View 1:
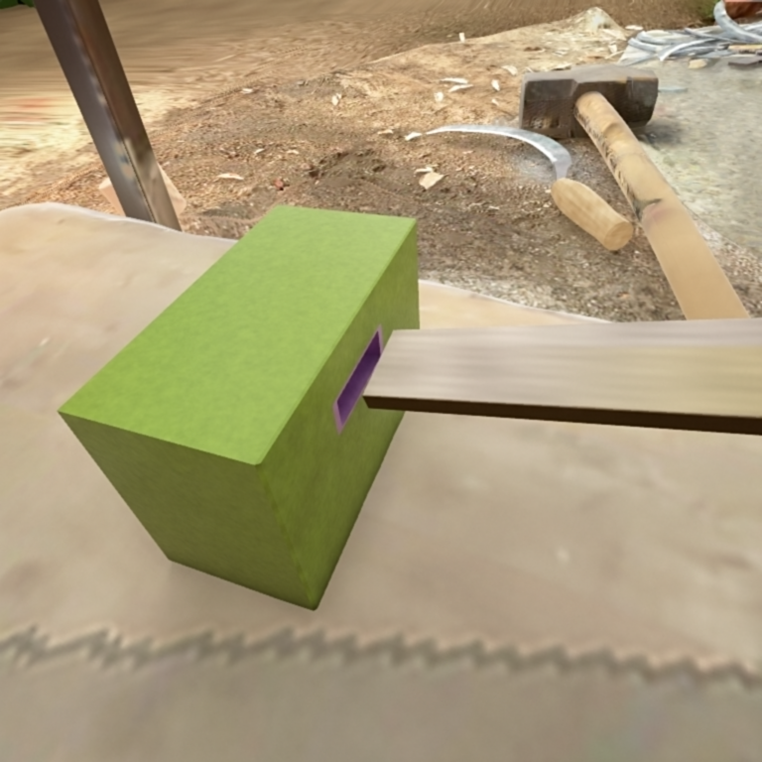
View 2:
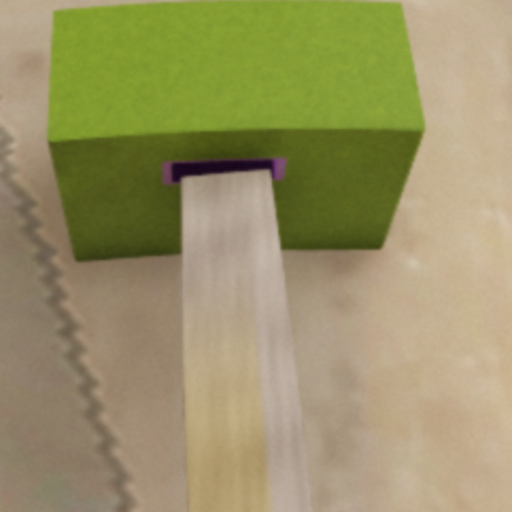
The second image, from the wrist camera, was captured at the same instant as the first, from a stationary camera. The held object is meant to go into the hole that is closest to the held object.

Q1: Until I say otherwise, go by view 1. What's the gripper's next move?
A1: Tilt the held object's rear end 9 degrees toward the bottom of the picture and 11 degrees further from the camera, pivoting on its leading end. Turn it 5 degrees clockwise, as seen from its rear end. Shift the held object 3 mm toward the bottom of the picture and 3 mm further from the camera. Then guide it straight in.

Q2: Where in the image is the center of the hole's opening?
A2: (360, 376)

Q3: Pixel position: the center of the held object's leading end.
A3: (381, 367)

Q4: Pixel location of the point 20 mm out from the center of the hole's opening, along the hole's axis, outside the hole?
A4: (442, 392)

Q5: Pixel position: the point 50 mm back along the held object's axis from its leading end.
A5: (619, 371)

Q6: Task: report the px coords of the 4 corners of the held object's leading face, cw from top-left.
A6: (392, 329), (398, 344), (369, 409), (361, 394)

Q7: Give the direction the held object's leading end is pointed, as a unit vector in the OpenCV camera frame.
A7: [-0.88, -0.03, 0.47]

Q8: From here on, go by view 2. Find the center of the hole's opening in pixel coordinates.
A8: (223, 170)

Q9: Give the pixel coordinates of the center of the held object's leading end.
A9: (226, 179)

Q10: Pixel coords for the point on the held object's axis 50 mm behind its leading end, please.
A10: (236, 336)

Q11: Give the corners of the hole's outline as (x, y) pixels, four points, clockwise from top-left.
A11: (171, 163), (277, 159), (274, 178), (171, 182)

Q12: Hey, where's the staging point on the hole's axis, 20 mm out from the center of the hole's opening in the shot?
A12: (228, 237)

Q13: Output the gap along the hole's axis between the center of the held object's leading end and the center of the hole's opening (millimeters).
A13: 6 mm

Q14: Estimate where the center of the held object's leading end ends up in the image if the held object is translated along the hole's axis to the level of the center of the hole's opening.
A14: (224, 161)

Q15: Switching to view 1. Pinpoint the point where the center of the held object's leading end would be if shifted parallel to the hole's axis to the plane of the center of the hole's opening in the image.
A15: (359, 363)

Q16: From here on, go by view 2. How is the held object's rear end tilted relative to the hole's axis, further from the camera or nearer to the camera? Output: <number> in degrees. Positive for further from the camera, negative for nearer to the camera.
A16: -14

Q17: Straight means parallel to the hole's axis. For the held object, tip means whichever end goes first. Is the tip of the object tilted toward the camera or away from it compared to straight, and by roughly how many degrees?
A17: Away from the camera, 14°
